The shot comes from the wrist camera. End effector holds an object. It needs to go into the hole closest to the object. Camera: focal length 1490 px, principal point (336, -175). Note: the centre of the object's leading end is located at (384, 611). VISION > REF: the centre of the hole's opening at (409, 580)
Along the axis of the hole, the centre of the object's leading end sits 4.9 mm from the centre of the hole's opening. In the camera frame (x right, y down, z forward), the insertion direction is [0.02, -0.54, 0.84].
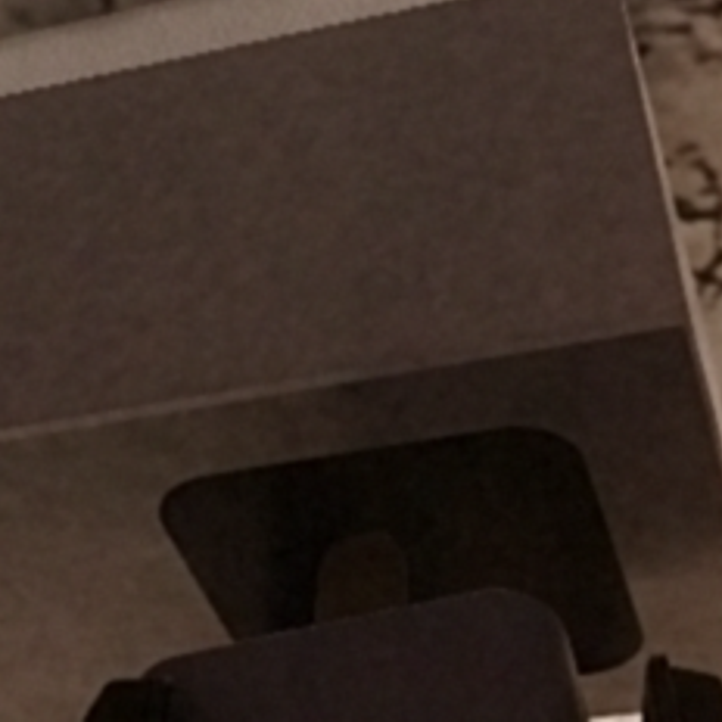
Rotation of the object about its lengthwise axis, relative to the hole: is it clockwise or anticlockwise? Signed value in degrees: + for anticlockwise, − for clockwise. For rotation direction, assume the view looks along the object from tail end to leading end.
-1.1

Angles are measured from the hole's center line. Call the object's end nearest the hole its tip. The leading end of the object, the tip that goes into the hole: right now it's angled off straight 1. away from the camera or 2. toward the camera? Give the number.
1

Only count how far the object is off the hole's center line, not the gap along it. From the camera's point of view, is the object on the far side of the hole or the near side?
The near side

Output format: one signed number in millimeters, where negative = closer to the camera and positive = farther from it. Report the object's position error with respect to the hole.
-4.2
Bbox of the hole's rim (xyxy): [138, 416, 654, 715]
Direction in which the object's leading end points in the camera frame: [0.02, -0.25, 0.97]
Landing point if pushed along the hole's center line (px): (383, 549)
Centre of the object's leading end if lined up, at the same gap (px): (410, 643)
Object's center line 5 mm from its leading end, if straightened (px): (384, 681)
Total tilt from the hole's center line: 18.1 deg
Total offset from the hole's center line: 4.6 mm
